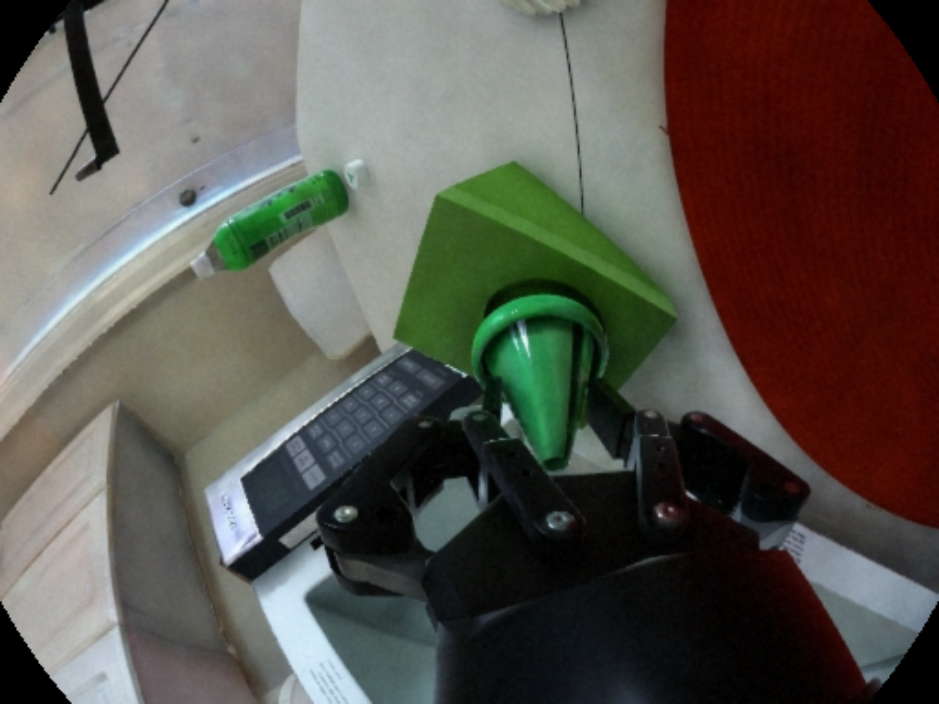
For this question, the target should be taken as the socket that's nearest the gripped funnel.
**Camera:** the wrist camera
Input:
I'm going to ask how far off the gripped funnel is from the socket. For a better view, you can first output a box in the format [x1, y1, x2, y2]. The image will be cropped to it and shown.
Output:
[390, 230, 670, 510]
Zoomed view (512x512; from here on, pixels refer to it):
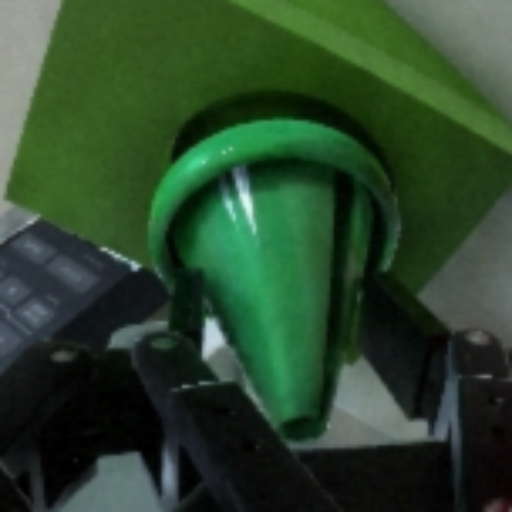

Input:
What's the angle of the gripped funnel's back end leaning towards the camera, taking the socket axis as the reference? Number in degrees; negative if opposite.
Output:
-2

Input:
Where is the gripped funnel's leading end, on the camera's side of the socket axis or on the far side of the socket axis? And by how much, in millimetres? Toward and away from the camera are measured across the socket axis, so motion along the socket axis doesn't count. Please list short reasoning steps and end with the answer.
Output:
Leading end at (272, 223), socket at (276, 199)
Gap along the axis ≈ 10.4 mm
Pushed straight in, it lands at (277, 203)
Its miss has a component of 4.1 px away from the camera
Scale that way ≈ 2.77 px/mm
Offset = 4.1 / 2.77 = 1.5 mm
=> far side, 1.5 mm

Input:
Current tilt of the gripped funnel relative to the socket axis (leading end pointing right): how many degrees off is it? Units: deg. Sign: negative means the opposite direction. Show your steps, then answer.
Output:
Leading end at (272, 223)
50 mm back along its center line: (293, 361)
If it were straight, that would be at (241, 347)
The difference has a component of 53.8 px right
At about 4.31 px/mm, that's 53.8 / 4.31 = 12.5 mm
Its back end leans asin(12.5 / 50) = 14° that way, so its leading end points left
=> -14

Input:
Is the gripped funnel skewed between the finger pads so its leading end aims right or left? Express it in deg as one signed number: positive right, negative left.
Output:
0

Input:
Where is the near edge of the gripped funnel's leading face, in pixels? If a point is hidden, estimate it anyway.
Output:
(298, 119)

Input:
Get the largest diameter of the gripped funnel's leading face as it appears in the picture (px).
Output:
242 px

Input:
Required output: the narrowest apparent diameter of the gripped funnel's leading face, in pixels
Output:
186 px

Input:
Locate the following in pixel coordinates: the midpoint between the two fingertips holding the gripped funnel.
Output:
(281, 301)

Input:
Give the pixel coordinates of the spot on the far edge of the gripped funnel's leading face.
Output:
(251, 306)

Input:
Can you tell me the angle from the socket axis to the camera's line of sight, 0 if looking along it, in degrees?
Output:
34 degrees

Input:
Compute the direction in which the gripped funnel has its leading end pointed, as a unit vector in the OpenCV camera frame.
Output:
[0.04, -0.64, 0.76]
